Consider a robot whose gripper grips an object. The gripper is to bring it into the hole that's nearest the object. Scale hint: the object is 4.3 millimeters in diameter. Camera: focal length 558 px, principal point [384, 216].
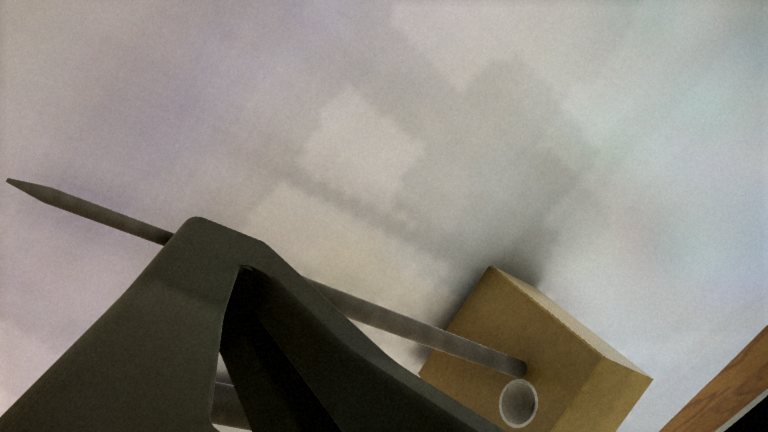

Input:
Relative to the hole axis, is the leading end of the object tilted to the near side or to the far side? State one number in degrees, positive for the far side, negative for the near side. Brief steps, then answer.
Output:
If it were straight, the object would be seen about 39° from end-on
It's seen about 38° from end-on
Its tail end leans 39 - 38 = 1° to the near side, so its leading end points to the far side
Answer: 1

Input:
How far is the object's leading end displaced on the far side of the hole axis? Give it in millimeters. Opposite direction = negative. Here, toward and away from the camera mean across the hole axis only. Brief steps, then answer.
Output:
Leading end at [519, 369], hole at [517, 403]
Gap along the axis ≈ 0.5 mm
Pushed straight in, it lands at [520, 369]
Its miss has a component of 6.0 px to the far side
Scale that way ≈ 3.39 px/mm
Offset = 6.0 / 3.39 = 1.8 mm
Answer: 1.8

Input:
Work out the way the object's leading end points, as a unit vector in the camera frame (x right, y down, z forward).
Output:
[0.74, 0.38, 0.55]

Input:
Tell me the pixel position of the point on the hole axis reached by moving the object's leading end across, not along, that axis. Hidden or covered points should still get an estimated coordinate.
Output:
[516, 402]

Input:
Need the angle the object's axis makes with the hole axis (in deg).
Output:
1
